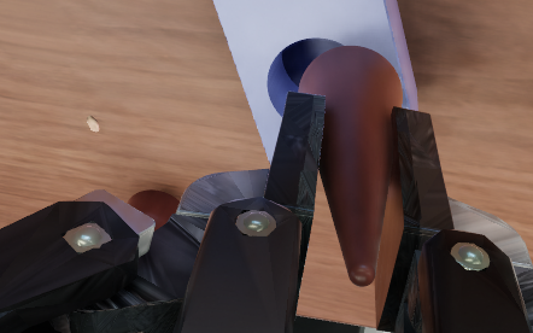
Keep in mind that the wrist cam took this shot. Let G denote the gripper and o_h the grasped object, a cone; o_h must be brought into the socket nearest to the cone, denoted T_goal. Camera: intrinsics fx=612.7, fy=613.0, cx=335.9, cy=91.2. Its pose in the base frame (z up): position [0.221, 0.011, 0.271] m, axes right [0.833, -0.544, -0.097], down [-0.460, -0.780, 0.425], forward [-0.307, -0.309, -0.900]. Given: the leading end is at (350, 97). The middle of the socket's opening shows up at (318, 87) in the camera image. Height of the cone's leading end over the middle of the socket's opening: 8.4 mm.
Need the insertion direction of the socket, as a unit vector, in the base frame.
[0.00, 0.00, -1.00]
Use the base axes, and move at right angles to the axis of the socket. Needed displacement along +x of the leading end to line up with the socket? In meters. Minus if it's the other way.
-0.008
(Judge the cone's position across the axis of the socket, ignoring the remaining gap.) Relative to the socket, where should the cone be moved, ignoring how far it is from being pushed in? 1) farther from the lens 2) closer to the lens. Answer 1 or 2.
1
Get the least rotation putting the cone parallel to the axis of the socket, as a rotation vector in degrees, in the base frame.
[5, -10, 0]
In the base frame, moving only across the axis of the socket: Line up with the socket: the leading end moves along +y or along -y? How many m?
0.003 m +y
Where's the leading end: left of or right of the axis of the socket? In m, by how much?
0.008 m right
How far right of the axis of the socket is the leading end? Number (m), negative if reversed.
0.008
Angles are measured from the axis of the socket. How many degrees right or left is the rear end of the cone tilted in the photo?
3° right.
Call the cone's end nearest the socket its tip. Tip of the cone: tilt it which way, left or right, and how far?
3° to the right
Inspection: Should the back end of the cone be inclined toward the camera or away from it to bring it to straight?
The back end should be inclined 10° away from the camera.
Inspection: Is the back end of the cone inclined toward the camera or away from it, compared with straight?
The back end is inclined 10° toward the camera.
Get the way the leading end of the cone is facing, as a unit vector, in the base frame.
[-0.17, -0.08, -0.98]
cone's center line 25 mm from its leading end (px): (353, 132)
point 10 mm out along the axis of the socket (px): (313, 105)
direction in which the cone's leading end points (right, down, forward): [0.00, -0.28, 0.96]
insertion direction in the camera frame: [0.10, -0.42, 0.90]
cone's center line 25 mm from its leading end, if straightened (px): (341, 150)
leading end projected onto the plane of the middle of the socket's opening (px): (353, 82)
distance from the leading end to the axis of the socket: 0.009 m
